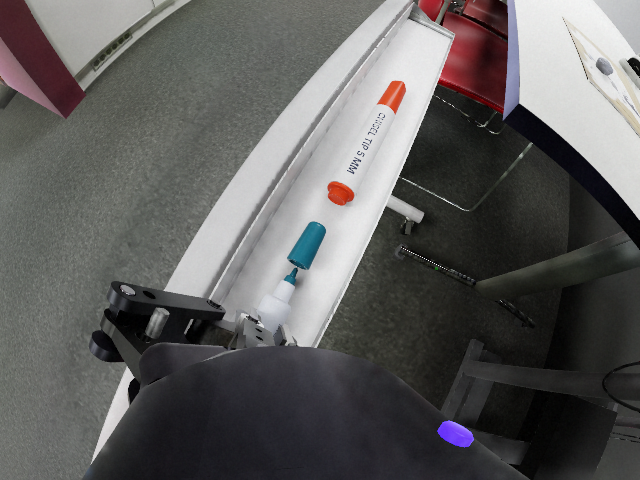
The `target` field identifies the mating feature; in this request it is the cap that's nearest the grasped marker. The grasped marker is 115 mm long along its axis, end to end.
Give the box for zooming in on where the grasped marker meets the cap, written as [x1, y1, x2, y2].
[240, 230, 340, 330]
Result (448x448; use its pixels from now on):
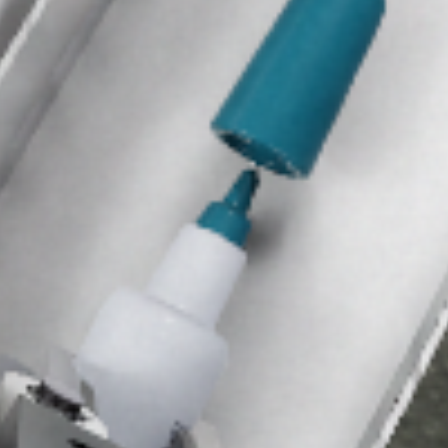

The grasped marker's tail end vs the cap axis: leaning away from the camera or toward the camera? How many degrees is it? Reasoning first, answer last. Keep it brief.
If it were straight, the grasped marker would be seen about 81° from end-on
It's seen about 78° from end-on
Its tail end leans 81 - 78 = 3° toward the camera, so its leading end points away from the camera
Answer: toward, 3°
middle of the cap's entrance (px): (257, 155)
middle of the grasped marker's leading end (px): (257, 165)
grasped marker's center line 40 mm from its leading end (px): (121, 416)
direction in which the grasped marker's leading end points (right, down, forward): [0.45, -0.84, 0.32]
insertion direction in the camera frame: [0.45, -0.85, 0.28]
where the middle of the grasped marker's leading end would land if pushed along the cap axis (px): (261, 157)
